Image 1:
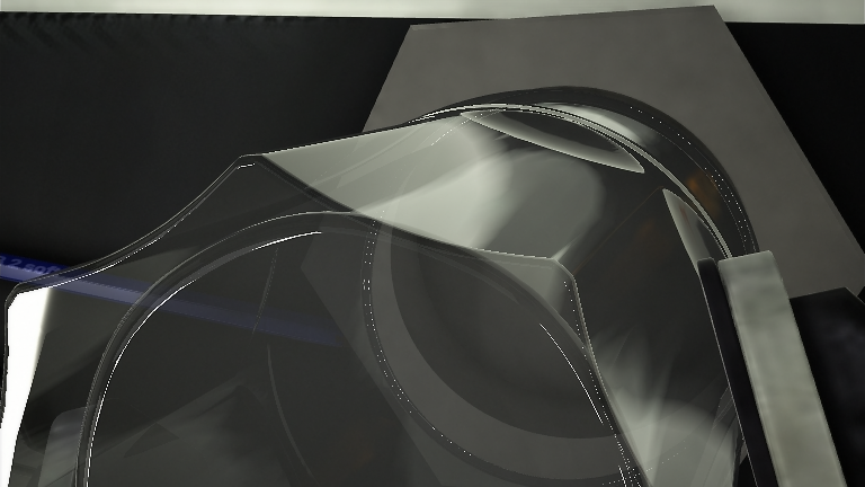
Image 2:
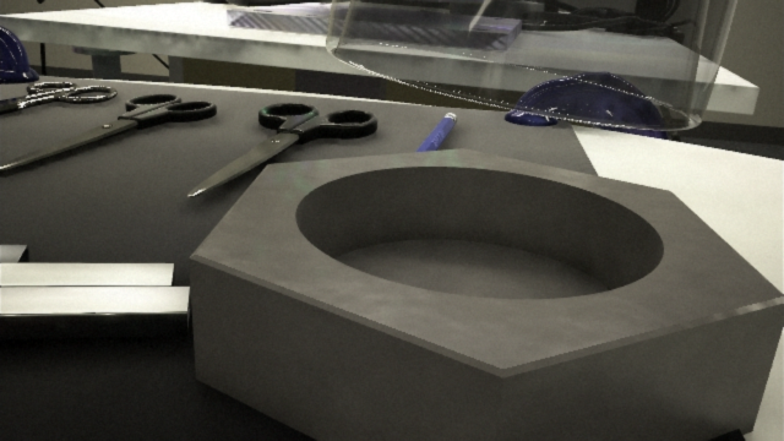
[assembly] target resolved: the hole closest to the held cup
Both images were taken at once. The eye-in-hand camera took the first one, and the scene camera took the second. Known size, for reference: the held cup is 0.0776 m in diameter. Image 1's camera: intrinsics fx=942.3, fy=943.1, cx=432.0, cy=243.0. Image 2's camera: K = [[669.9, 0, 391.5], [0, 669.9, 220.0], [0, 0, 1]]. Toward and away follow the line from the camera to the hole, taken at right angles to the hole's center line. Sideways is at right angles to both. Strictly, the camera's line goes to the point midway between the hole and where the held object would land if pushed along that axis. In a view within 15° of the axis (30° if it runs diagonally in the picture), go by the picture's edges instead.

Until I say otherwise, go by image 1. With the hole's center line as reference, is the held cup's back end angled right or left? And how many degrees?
4 deg left
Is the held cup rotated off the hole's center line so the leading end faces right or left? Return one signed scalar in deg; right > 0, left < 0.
4
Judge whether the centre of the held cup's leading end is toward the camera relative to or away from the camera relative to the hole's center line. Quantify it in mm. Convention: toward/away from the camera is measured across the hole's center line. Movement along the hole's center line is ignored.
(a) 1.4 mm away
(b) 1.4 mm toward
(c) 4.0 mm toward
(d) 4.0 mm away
c
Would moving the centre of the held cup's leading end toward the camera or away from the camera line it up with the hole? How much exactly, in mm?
4.0 mm away
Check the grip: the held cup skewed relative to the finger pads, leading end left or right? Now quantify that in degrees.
1 deg right
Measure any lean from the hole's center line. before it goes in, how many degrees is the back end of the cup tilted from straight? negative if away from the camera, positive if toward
+6°
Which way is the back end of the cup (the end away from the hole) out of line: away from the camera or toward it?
Toward it
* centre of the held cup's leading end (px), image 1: [551, 294]
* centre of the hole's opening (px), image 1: [564, 269]
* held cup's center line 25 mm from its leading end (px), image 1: [527, 319]
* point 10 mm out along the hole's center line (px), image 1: [558, 282]
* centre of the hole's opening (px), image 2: [475, 216]
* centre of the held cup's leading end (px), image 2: [507, 81]
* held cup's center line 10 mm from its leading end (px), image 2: [518, 32]
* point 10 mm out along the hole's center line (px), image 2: [479, 175]
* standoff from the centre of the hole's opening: 31.4 mm
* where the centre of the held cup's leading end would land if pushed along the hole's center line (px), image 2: [491, 220]
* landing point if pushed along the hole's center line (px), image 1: [571, 254]
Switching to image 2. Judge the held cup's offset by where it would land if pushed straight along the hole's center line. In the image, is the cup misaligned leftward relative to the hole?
No
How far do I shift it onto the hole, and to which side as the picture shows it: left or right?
3.8 mm to the left
